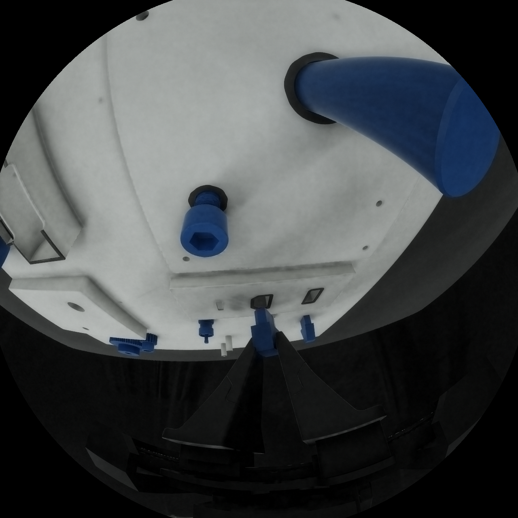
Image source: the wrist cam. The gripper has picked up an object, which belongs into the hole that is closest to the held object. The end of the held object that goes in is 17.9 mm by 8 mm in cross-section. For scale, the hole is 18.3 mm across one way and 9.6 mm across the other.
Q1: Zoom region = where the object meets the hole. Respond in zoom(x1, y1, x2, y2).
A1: zoom(200, 290, 300, 390)
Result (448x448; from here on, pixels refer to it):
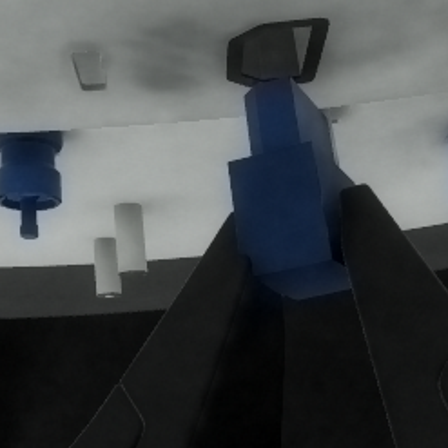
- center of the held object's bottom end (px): (284, 104)
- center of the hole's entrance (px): (274, 57)
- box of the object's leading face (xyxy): [245, 75, 326, 125]
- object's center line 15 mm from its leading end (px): (299, 199)
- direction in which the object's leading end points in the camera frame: [-0.13, -0.75, 0.65]
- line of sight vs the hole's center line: 66 degrees
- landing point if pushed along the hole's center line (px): (277, 61)
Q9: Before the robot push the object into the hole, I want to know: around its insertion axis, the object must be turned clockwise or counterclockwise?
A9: Clockwise
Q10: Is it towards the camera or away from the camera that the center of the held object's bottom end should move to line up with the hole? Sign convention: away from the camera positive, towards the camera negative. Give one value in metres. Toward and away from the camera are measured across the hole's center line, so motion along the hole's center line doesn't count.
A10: -0.0017
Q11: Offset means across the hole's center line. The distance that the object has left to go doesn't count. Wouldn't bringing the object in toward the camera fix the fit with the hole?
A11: Yes
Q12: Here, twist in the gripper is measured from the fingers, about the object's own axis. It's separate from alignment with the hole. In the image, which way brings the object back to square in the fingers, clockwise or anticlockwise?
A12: clockwise
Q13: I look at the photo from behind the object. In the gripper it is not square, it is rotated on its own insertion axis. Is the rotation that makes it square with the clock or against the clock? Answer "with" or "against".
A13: with
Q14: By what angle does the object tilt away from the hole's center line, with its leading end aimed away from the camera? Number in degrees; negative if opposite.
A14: 3
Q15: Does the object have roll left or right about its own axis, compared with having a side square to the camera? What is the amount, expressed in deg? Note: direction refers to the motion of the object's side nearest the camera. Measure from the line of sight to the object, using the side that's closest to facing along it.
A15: 16 degrees left
